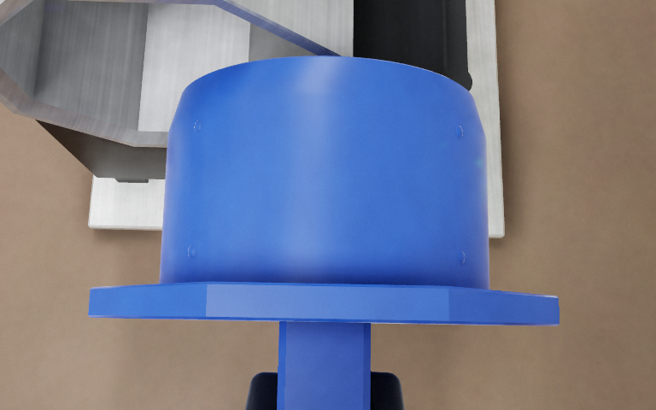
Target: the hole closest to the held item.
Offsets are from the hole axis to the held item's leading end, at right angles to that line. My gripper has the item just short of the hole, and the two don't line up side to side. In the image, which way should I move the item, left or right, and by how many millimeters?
Left, 26 mm
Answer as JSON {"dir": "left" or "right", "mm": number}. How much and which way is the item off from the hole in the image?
{"dir": "right", "mm": 26}
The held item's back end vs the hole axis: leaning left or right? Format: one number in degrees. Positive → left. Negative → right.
0
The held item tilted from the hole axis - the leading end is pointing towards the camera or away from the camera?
Towards
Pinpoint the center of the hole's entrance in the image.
(165, 90)
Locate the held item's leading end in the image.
(327, 110)
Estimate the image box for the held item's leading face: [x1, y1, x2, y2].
[179, 54, 477, 146]
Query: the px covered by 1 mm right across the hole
6.4
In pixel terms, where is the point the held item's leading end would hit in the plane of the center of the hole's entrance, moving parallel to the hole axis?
(328, 93)
